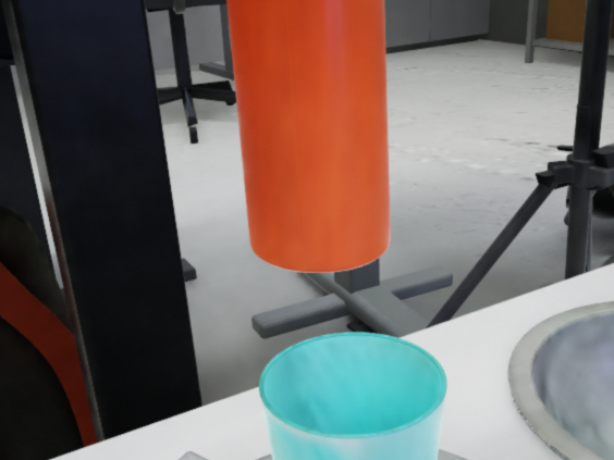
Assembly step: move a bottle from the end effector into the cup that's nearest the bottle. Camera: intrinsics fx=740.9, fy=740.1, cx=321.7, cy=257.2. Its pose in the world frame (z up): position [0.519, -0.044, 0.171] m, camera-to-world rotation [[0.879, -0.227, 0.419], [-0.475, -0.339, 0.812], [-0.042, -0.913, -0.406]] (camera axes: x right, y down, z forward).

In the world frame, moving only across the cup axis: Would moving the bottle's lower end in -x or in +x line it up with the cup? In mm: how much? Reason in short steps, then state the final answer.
Move right ≈ 6.8 mm, along [0.88, -0.47, 0.00]
Move away from the camera ≈ -8.5 mm, along [0.47, 0.88, 0.00]
x: 6.8 × 0.88 + -8.5 × 0.47 = 2.0 mm
Answer: 2.0 mm +x
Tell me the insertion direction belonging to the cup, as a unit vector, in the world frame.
[0.00, 0.00, -1.00]
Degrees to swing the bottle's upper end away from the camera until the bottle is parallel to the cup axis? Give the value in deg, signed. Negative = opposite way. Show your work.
If it were straight, the bottle would be seen about 67° from end-on
It's seen about 66° from end-on
Its upper end leans 67 - 66 = 1° towards the camera, so its leading end points away from the camera
Answer: 1
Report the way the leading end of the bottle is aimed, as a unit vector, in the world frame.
[-0.01, 0.03, -1.00]
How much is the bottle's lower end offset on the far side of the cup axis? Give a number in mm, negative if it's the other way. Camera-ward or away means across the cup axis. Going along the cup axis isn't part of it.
8.5
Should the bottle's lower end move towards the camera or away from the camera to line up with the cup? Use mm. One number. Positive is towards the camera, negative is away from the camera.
8.5
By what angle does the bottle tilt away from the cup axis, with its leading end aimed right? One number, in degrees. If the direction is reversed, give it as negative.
-1
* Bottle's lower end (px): (320,244)
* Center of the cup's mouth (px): (352,378)
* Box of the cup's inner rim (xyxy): [263, 334, 442, 433]
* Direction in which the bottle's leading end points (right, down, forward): [0.02, 0.90, 0.43]
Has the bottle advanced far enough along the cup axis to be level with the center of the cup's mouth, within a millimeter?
No
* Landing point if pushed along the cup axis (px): (326,361)
